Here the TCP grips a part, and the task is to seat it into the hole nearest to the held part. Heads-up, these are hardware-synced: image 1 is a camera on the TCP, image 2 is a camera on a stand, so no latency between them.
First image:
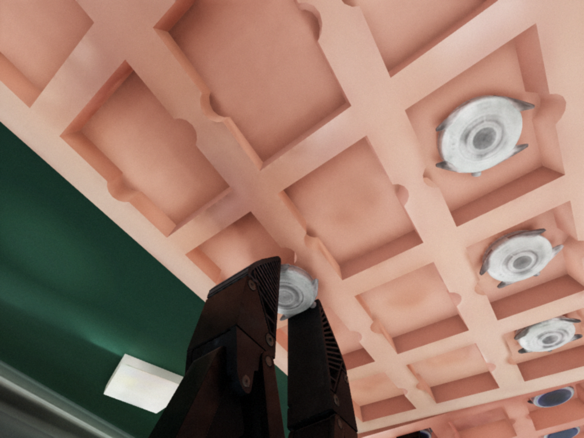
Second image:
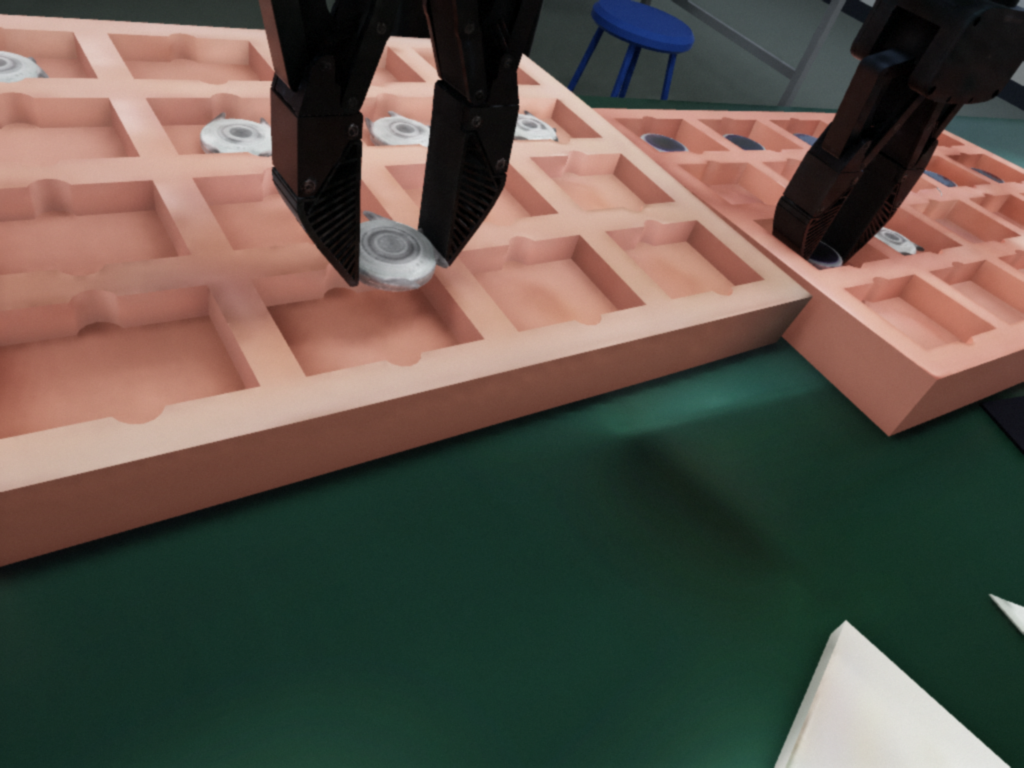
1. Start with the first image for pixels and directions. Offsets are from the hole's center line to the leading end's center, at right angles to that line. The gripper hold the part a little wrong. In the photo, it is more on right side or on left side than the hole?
Right side

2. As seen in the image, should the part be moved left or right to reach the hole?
Left

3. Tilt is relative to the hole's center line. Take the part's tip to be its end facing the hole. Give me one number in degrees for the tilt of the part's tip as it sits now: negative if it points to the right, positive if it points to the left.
-4°

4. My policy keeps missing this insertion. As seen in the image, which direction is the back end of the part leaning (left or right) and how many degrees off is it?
Left, 4 degrees

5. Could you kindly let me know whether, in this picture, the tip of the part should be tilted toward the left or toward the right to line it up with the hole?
The tip should be tilted toward the left.

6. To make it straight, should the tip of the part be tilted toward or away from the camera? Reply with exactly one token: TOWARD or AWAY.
AWAY

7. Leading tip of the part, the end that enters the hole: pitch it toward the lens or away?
Away

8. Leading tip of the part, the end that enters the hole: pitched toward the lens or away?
Toward the lens
